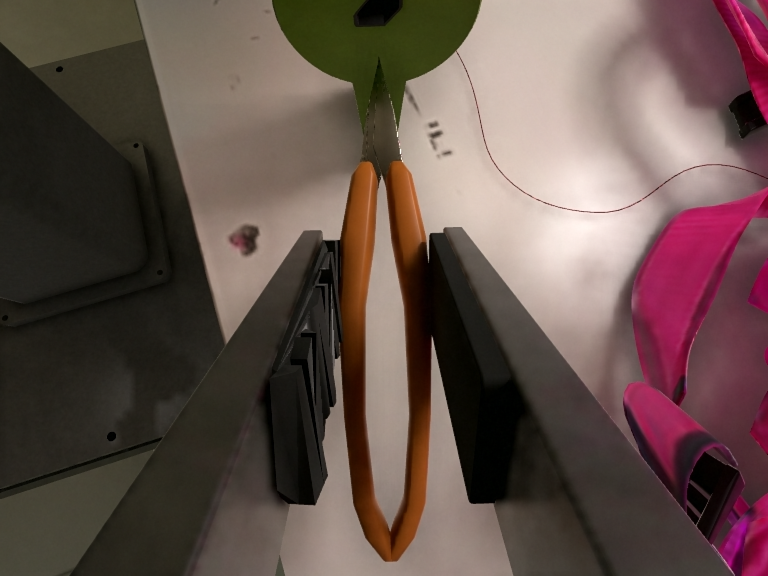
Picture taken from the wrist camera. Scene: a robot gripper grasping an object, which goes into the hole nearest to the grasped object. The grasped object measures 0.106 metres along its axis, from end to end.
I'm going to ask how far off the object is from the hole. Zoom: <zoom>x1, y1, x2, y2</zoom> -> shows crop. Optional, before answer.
<zoom>290, 0, 530, 240</zoom>
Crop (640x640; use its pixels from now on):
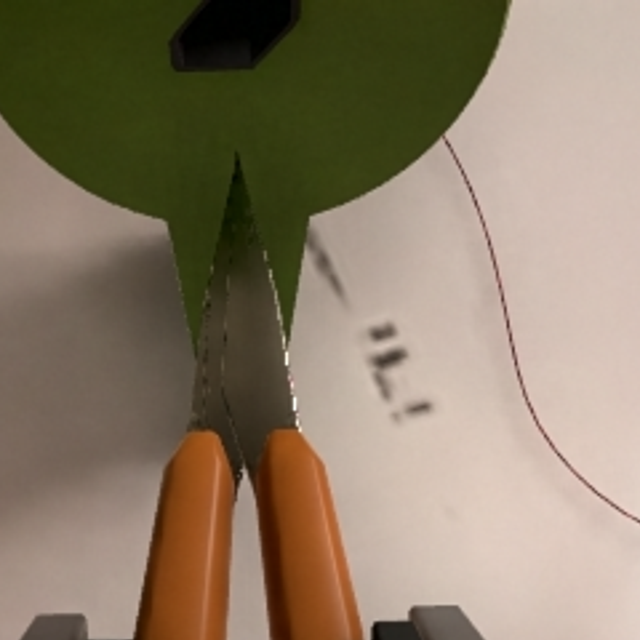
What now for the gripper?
Swing the object's tail end 6.4 degrees toward the viewer, pivoting on its leading end. Move the object 8.1 mm toward the viewer. Then push it straight in.
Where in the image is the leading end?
[236, 158]
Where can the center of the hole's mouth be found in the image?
[233, 30]
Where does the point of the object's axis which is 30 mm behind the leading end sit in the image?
[245, 485]
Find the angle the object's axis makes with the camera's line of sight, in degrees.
52.7 degrees
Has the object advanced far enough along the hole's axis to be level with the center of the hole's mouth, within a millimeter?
no
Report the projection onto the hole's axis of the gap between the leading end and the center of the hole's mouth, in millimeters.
4.8 mm
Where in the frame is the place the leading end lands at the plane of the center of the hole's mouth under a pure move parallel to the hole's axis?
[235, 113]
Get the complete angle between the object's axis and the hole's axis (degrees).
6.4 degrees
